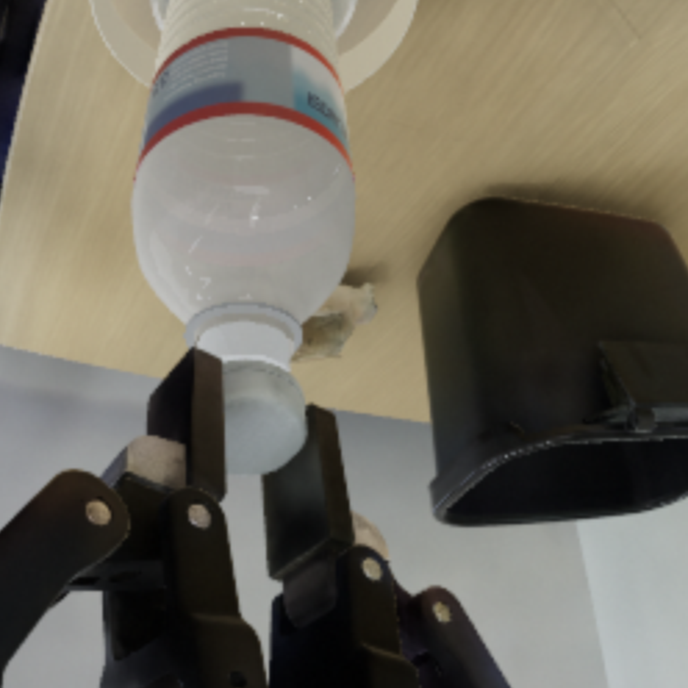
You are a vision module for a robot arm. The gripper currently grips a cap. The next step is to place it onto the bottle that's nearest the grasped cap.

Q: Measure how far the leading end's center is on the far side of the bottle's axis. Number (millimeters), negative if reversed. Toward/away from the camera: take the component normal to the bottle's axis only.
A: -0.1

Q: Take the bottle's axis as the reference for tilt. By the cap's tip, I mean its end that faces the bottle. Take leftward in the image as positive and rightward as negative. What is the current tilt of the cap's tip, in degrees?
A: 2°

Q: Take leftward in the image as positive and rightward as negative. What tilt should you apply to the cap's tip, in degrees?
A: -2°

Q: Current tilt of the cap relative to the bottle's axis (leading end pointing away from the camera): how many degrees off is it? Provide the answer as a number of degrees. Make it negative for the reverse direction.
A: 19

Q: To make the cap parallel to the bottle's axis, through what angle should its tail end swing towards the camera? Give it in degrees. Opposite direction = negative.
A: -19
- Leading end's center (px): [244, 403]
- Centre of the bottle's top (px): [243, 377]
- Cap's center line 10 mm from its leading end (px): [246, 435]
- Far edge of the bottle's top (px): [244, 398]
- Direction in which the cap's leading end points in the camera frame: [-0.17, -0.55, 0.82]
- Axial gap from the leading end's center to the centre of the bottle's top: 7.0 mm
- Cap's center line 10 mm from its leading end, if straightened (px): [244, 443]
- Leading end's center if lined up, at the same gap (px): [244, 403]
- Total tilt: 19°
